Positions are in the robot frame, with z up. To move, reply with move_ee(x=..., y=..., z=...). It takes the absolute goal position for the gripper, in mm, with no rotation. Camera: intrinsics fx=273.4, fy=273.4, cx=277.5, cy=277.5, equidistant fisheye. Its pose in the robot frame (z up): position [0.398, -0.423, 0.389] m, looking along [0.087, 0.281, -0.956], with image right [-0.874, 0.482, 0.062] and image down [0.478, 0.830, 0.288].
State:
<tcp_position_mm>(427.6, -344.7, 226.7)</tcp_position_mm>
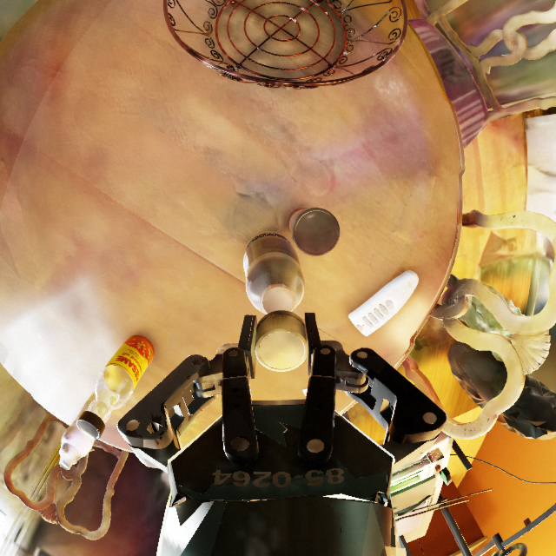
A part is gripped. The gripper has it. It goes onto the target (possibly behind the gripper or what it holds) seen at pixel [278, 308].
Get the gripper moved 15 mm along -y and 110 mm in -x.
move_ee(x=317.6, y=-359.7, z=226.7)
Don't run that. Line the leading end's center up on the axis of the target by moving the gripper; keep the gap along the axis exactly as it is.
move_ee(x=424.4, y=-351.1, z=226.7)
